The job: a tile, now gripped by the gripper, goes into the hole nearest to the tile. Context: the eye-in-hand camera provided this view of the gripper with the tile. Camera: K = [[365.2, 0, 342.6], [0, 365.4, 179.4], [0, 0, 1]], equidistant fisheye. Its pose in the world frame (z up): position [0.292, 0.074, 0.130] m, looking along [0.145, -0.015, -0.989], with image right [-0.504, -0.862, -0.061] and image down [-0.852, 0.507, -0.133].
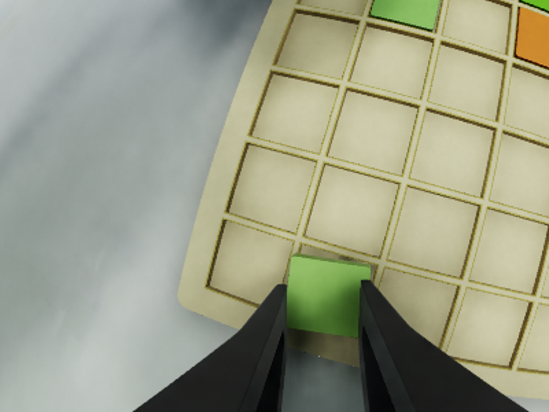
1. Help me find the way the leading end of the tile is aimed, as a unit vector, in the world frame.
[0.20, -0.06, -0.98]
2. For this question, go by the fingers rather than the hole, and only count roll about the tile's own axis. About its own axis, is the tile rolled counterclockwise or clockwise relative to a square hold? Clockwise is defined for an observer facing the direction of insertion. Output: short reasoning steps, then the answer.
Across its leading end, its midline runs from (288, 288) to (364, 299)
Square in the fingers, that would run from (288, 292) to (365, 295)
So it's rolled about 7° clockwise
Answer: Clockwise
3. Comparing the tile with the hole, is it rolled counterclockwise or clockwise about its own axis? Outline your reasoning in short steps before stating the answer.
Across its leading end, its midline runs from (288, 288) to (364, 299)
Matched to the hole, that would run from (289, 284) to (363, 303)
So it's rolled about 7° counterclockwise
Answer: Counterclockwise
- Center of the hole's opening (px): (328, 291)
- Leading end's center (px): (326, 294)
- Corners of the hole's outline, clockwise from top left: (301, 243), (377, 265), (356, 337), (281, 314)
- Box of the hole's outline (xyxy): [281, 243, 377, 337]
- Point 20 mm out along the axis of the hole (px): (321, 303)
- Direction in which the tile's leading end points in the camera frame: [0.01, -0.07, 1.00]
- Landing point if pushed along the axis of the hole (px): (327, 292)
